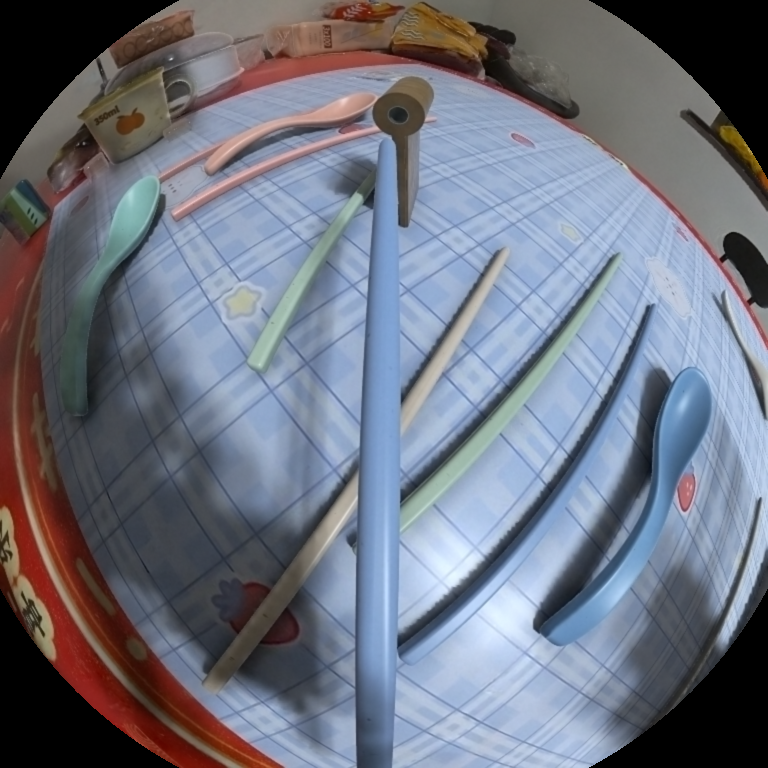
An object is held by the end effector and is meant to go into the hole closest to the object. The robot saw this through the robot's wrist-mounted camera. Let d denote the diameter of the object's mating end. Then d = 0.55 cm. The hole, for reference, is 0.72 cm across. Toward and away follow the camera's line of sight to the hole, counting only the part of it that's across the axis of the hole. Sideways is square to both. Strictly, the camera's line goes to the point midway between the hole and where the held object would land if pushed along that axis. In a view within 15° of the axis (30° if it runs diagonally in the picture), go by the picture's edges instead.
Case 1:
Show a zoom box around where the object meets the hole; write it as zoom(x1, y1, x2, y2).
zoom(320, 90, 420, 190)
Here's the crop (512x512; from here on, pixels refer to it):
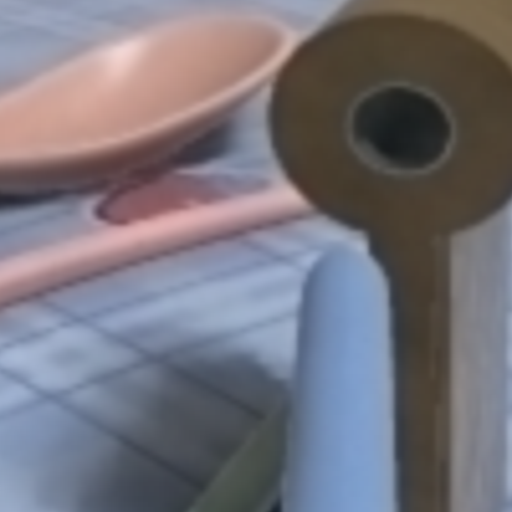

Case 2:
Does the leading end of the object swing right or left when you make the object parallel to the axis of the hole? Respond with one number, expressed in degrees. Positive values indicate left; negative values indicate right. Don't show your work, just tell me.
-11

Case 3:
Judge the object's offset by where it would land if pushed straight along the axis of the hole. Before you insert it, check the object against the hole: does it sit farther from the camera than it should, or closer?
Farther

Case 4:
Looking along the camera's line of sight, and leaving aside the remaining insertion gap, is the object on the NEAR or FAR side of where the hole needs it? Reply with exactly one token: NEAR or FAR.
FAR
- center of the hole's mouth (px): (400, 129)
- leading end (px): (346, 258)
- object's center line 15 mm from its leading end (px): (343, 361)
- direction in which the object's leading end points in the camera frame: [0.02, -0.95, 0.32]
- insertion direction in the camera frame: [0.21, -0.91, 0.35]
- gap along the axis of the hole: 22.9 mm
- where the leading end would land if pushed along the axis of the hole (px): (408, 155)
